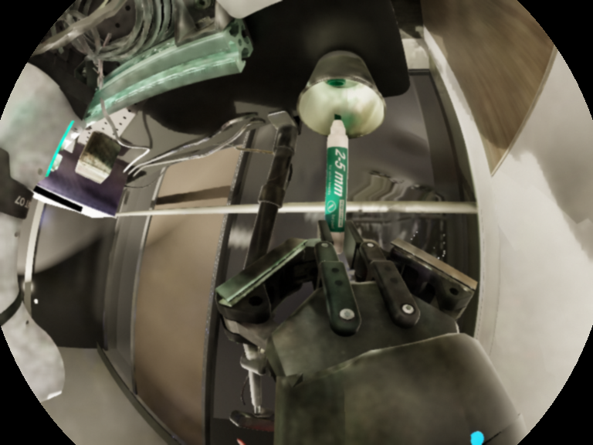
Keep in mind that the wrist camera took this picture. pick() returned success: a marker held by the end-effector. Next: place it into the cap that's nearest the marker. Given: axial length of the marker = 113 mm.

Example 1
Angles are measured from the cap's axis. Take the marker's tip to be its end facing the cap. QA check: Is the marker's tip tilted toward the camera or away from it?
The tip is tilted 13° away from the camera.

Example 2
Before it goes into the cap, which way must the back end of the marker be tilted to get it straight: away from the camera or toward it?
The back end must be tilted 13° away from the camera.
